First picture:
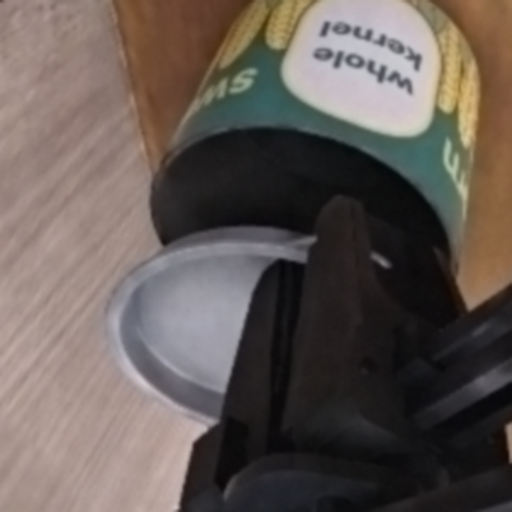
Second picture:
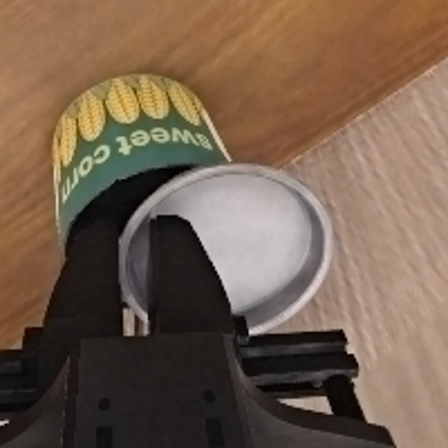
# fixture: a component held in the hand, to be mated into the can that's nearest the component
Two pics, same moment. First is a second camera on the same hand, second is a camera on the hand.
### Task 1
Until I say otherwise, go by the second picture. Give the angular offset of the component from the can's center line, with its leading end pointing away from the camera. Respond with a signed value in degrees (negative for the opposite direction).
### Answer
9
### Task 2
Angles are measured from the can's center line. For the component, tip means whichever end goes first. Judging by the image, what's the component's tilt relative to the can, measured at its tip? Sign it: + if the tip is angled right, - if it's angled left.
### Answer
5°
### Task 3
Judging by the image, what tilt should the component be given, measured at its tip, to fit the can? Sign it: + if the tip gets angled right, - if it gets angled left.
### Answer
-5°
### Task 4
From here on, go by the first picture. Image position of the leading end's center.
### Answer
(262,321)
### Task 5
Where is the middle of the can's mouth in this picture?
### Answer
(295,242)
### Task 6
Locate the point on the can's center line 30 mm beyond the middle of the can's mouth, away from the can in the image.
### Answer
(257,363)
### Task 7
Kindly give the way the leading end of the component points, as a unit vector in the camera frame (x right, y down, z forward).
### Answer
[0.16, -0.66, 0.74]
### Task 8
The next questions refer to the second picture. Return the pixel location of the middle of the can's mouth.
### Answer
(161,240)
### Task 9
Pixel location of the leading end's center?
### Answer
(221,241)
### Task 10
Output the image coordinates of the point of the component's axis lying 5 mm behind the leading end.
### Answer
(225,252)
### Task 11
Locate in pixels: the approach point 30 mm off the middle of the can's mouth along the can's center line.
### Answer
(184,321)
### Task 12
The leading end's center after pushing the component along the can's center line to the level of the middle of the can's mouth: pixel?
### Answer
(213,220)
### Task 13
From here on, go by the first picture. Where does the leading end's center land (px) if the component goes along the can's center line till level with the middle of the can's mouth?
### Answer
(273,288)
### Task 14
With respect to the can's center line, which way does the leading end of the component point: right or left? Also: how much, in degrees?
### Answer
left, 9°
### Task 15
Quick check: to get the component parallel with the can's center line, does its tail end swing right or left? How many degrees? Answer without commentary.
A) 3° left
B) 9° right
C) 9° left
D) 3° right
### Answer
C
